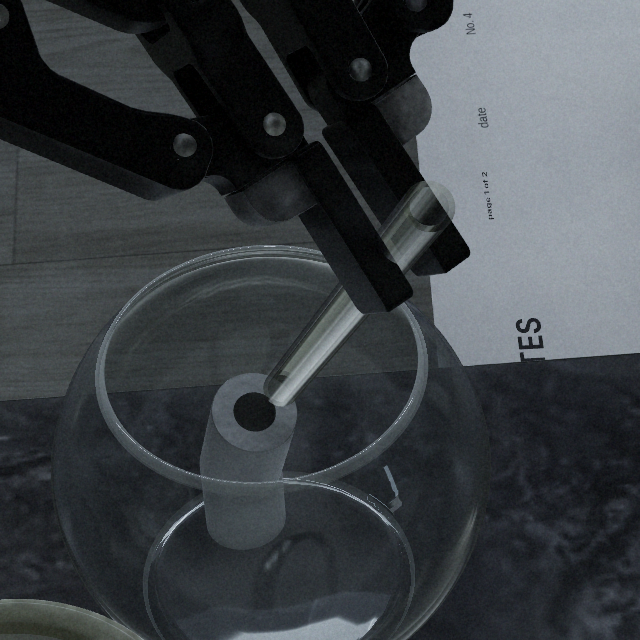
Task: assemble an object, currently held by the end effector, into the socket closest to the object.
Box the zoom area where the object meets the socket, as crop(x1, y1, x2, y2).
crop(160, 290, 310, 440)
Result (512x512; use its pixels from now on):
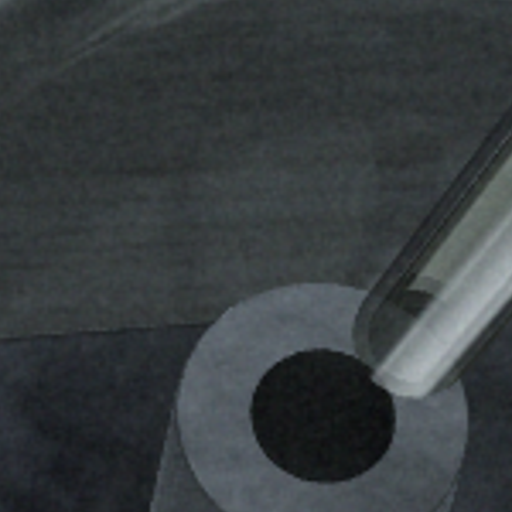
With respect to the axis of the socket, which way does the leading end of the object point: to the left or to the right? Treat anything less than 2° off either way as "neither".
Left
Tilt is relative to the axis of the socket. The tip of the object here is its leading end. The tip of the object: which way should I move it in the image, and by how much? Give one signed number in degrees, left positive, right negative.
-5°
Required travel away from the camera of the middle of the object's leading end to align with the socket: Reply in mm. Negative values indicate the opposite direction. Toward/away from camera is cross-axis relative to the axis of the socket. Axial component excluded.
-5.1
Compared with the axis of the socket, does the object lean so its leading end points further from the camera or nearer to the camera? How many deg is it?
Further, 13°
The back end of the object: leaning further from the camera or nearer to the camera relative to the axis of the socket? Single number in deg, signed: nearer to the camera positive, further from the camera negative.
13
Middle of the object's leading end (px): [414, 336]
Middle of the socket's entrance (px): [323, 415]
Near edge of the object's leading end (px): [396, 395]
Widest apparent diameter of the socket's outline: 146 px
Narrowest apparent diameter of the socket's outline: 133 px
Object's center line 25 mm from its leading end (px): [457, 283]
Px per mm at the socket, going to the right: 12.1
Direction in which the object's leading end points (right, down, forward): [-0.15, 0.20, 0.97]
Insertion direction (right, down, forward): [-0.13, 0.43, 0.89]
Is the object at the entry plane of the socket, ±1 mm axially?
No
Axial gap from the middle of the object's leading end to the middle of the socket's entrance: 8.9 mm
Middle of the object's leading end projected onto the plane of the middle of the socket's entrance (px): [401, 379]
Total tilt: 14°
